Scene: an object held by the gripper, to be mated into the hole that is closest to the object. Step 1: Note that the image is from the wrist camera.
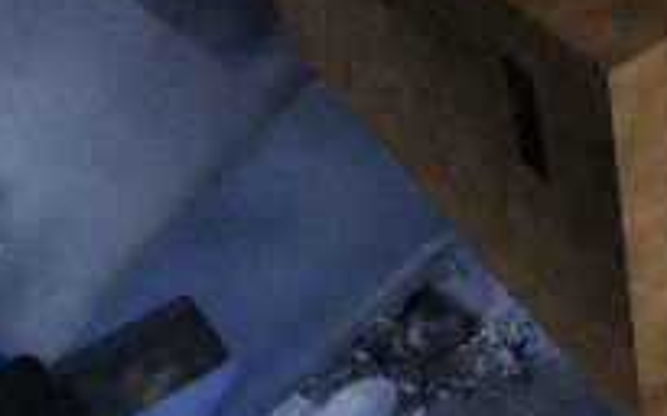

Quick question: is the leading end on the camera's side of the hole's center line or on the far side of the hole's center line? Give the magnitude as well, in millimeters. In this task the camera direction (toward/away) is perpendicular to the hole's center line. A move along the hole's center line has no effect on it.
far side, 4 mm
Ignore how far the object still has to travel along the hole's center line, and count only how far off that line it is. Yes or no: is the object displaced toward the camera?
No
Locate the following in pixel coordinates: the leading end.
(212, 325)
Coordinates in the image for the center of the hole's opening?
(526, 123)
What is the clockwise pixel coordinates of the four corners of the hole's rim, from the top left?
(499, 52), (532, 77), (551, 189), (521, 161)
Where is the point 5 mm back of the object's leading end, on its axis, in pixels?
(164, 351)
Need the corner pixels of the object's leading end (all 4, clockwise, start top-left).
(188, 287), (228, 346), (235, 361), (195, 302)
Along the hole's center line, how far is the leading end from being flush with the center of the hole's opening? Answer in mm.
31 mm
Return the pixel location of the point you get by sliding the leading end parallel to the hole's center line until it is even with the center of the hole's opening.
(531, 163)
